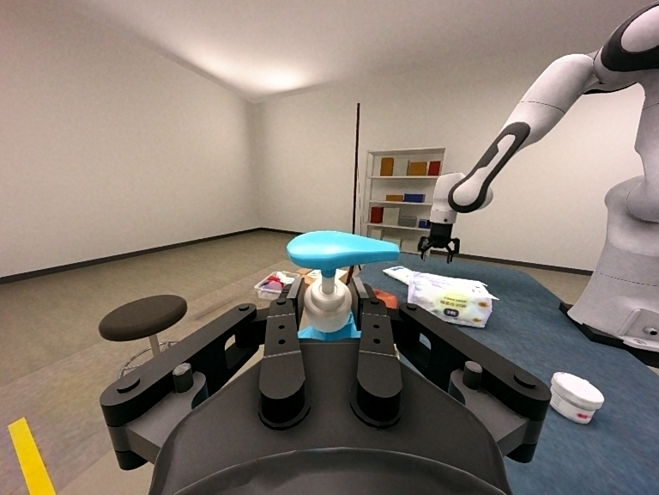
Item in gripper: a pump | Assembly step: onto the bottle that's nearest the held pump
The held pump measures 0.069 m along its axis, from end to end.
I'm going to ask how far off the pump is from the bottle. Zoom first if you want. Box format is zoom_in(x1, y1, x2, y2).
zoom_in(240, 200, 450, 410)
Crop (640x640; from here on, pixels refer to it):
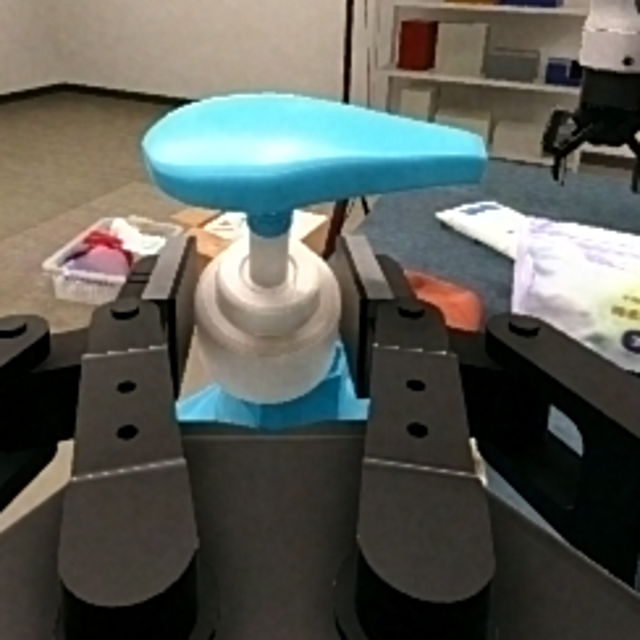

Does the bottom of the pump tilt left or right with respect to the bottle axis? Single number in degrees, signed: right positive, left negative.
0

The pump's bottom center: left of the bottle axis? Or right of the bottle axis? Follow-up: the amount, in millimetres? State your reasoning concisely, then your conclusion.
Bottom at [267, 337], bottle at [295, 352]
Gap along the axis ≈ 13.4 mm
Pushed straight on, it lands at [265, 382]
Its miss has a component of 29.0 px left
Scale that way ≈ 3.66 px/mm
Offset = 29.0 / 3.66 = 7.9 mm
Answer: Left, 7.9 mm

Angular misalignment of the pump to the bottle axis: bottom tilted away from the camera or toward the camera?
Away

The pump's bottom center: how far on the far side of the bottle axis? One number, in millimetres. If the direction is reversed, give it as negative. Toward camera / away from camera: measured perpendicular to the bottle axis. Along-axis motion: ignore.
-14.0

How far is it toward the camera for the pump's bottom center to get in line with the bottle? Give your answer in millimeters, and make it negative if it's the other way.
-14.0
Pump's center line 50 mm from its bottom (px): [269, 197]
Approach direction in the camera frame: [-0.03, 0.96, 0.27]
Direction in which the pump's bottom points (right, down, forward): [-0.02, 0.77, 0.64]
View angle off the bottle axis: 56°
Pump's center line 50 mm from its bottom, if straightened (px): [273, 149]
